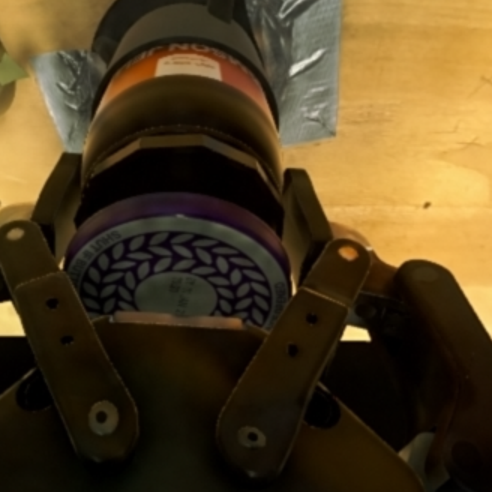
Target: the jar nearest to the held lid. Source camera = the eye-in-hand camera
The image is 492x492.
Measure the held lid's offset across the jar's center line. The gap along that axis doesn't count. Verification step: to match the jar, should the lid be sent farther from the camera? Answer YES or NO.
NO
